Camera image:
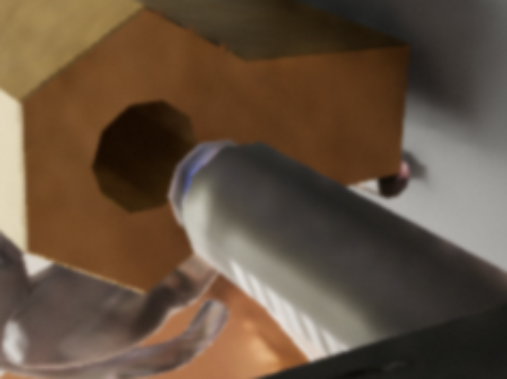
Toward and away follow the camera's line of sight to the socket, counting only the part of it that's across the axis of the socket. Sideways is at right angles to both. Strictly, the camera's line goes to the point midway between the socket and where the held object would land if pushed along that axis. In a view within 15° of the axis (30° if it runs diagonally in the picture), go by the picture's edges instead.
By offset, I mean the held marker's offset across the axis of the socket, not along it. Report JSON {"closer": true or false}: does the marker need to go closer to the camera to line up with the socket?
{"closer": false}
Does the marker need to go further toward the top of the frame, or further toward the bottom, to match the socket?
Further toward the bottom
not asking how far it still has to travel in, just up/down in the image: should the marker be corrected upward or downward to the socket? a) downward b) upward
a
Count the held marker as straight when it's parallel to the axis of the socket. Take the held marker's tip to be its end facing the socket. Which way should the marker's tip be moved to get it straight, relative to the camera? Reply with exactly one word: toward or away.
toward
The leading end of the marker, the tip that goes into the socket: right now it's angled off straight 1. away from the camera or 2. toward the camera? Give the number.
1
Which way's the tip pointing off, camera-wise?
Away from the camera.
